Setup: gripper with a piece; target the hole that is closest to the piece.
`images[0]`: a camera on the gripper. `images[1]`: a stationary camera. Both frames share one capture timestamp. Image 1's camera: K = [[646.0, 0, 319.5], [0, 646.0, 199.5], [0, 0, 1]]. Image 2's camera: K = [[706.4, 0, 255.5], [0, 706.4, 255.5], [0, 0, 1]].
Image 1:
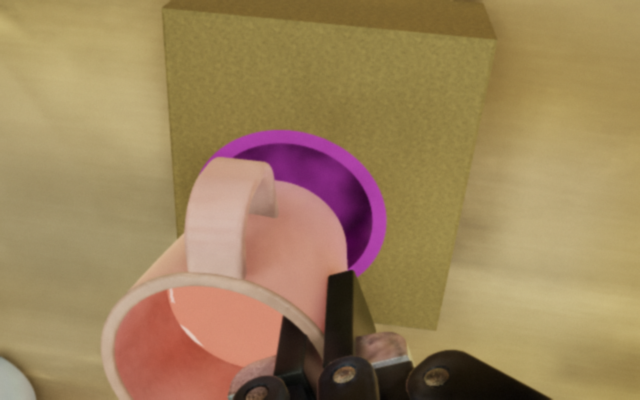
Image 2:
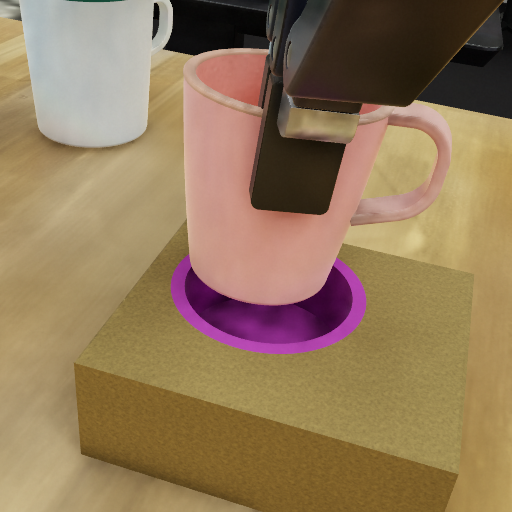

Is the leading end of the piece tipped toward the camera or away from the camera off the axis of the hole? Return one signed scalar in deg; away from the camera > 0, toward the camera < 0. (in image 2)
-3

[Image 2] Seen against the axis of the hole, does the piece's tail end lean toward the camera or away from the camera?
Away

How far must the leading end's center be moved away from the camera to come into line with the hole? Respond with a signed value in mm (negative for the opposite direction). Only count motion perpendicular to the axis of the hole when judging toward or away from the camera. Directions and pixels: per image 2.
-3.3

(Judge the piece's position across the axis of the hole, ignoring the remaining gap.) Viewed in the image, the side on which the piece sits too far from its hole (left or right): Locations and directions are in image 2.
Left

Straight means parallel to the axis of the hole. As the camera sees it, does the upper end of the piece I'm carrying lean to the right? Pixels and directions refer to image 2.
Yes

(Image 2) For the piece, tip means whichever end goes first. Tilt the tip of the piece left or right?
Right

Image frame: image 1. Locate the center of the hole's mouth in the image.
(288, 219)

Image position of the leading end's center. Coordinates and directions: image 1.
(278, 240)

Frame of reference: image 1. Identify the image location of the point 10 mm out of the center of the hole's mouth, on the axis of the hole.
(283, 235)

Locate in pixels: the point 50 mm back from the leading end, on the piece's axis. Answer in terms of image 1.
(236, 336)

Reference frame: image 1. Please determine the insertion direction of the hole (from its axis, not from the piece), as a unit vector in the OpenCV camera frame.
[0.11, -0.52, 0.85]

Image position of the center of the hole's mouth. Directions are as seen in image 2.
(268, 287)

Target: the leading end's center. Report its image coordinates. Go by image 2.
(258, 267)

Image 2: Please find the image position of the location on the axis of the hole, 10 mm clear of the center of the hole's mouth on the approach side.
(271, 264)

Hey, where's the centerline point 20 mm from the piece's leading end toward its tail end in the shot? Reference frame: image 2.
(266, 216)

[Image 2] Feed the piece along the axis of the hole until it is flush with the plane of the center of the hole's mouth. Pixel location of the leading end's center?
(256, 280)

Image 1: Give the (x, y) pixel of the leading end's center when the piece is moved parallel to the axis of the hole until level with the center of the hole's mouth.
(281, 230)

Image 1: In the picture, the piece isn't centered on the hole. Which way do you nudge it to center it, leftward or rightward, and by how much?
Rightward, 1.2 mm

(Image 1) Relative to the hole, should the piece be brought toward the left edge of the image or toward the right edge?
It should be brought toward the right edge.
